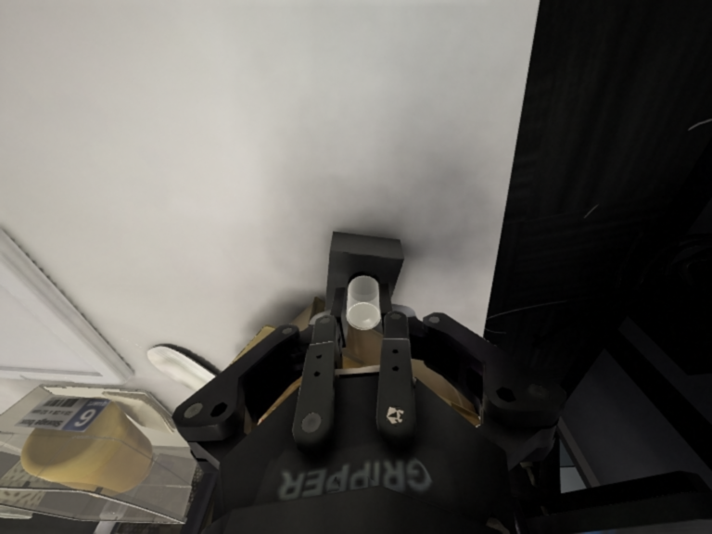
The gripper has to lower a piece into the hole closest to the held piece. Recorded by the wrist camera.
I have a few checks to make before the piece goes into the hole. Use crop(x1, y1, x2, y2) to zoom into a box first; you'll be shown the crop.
crop(310, 240, 410, 340)
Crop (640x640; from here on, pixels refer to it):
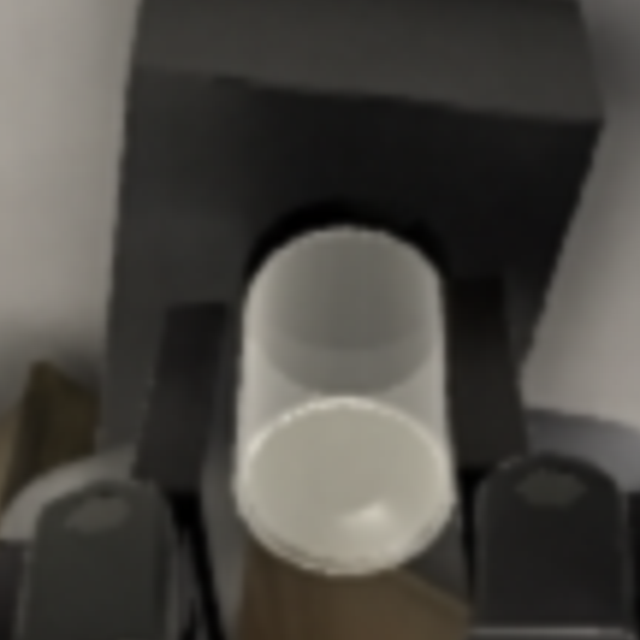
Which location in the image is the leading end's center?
[347, 317]
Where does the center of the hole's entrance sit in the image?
[348, 278]
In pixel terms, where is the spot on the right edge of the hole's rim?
[452, 276]
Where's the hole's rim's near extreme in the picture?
[346, 198]
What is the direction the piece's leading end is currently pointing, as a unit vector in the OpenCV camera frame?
[0.04, -0.43, 0.90]
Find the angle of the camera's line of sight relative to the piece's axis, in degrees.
31 degrees
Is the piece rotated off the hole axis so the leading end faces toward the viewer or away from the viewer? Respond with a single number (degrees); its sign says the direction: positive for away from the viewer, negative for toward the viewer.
14
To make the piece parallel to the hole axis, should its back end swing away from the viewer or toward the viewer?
away
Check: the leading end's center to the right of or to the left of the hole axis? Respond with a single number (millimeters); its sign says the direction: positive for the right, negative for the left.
-0.2
